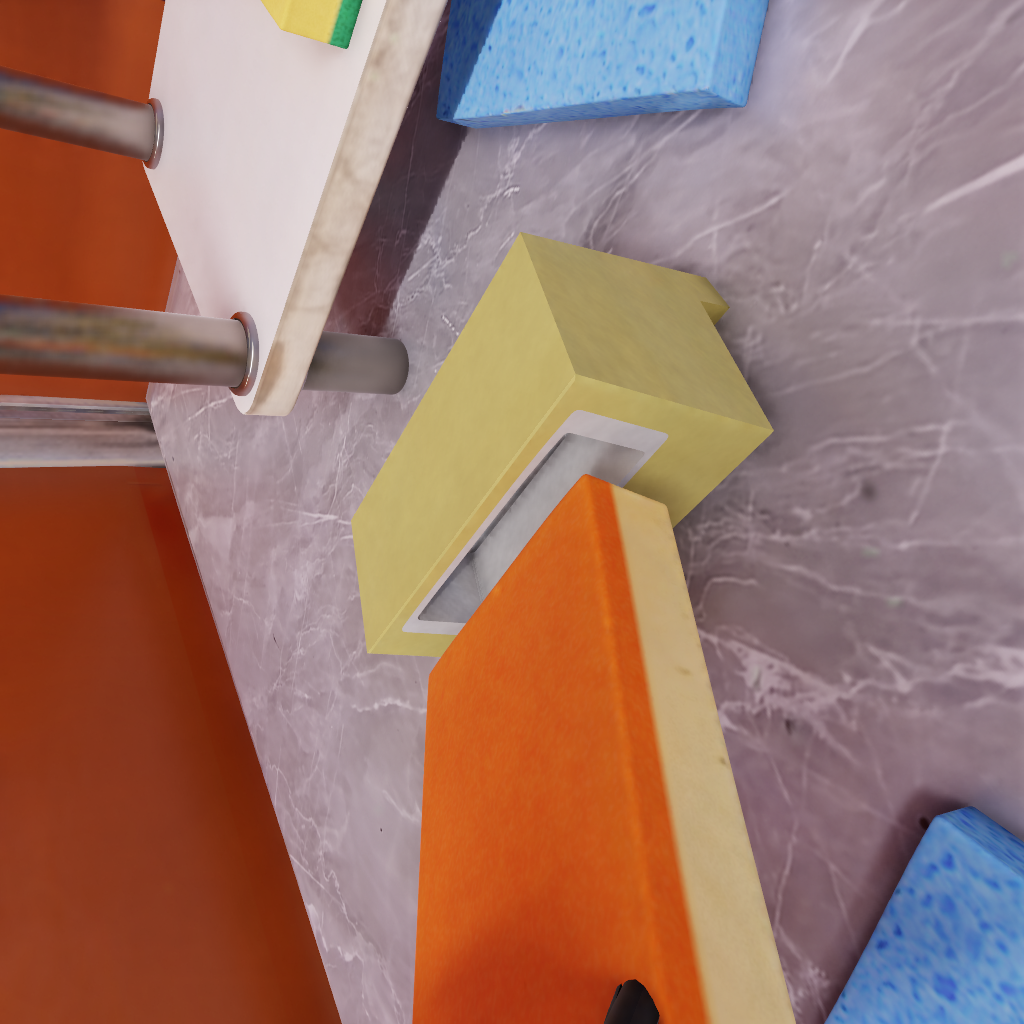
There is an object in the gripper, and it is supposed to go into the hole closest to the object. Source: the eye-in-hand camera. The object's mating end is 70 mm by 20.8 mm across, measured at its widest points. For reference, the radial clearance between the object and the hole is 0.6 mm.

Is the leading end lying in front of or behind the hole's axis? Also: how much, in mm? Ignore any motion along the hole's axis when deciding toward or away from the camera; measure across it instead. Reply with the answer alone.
in front, 2 mm

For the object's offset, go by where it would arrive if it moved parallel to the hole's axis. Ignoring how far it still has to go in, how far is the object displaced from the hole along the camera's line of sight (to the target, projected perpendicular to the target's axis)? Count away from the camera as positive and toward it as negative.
-2 mm

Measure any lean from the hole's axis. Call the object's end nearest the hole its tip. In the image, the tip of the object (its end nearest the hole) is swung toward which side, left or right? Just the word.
right

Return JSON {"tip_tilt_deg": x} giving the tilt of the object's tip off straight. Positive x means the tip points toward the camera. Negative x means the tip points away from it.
{"tip_tilt_deg": -12.2}

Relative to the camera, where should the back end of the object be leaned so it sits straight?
Away from the camera

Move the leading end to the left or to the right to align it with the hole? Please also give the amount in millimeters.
0 mm

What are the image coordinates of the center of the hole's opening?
x=520, y=543

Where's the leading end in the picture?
x=536, y=594

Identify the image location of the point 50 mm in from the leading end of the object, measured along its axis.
x=555, y=819

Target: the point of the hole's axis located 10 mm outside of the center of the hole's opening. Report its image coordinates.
x=530, y=580

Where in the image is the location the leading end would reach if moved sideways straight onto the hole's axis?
x=536, y=600

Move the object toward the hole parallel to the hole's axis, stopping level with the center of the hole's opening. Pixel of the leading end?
x=520, y=537
